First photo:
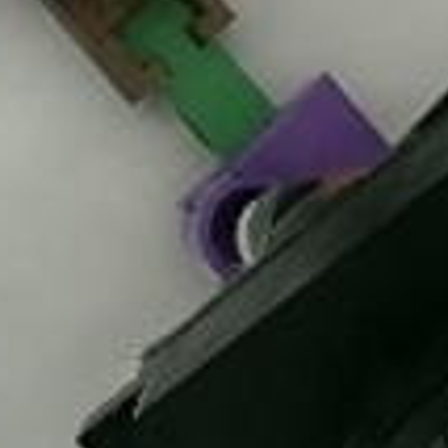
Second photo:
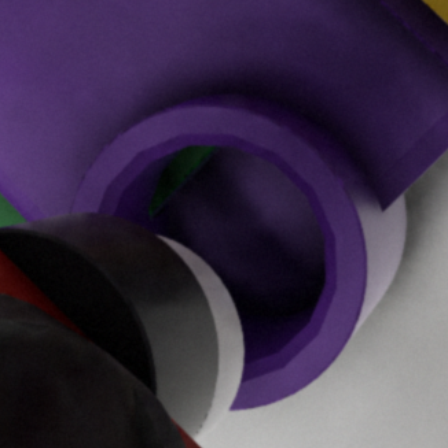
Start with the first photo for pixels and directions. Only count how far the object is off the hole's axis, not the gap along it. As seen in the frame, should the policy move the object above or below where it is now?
Above
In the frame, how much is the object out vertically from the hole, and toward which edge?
1 mm, toward the bottom edge
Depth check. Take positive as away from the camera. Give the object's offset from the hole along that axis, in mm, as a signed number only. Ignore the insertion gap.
-2
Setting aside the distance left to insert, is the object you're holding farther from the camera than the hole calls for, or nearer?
Nearer
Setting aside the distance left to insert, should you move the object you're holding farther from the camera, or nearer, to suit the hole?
Farther
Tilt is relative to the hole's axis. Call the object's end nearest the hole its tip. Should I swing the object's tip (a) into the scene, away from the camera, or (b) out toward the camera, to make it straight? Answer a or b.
a
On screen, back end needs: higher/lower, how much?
Lower, 4°
